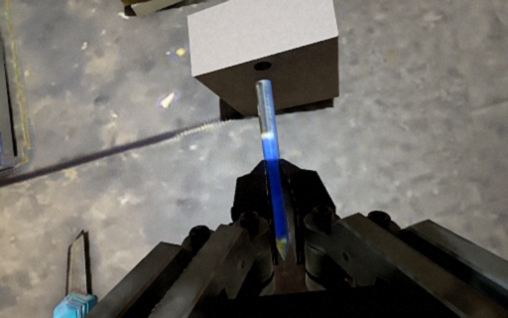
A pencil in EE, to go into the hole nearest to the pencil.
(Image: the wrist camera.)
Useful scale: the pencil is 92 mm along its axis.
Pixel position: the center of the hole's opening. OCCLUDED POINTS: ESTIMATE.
[262, 66]
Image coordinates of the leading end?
[262, 82]
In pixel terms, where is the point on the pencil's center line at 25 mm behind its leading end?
[268, 130]
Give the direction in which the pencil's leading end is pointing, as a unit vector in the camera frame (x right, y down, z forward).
[-0.12, -0.99, 0.00]
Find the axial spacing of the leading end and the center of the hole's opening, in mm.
7.0
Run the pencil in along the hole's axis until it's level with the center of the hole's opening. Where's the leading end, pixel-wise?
[261, 69]
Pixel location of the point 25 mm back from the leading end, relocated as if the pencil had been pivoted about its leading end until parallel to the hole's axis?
[268, 129]
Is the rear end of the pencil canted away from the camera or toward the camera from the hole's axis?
Away
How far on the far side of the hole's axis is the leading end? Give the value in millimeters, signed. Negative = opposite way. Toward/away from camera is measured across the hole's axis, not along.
3.5
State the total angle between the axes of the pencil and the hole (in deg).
9
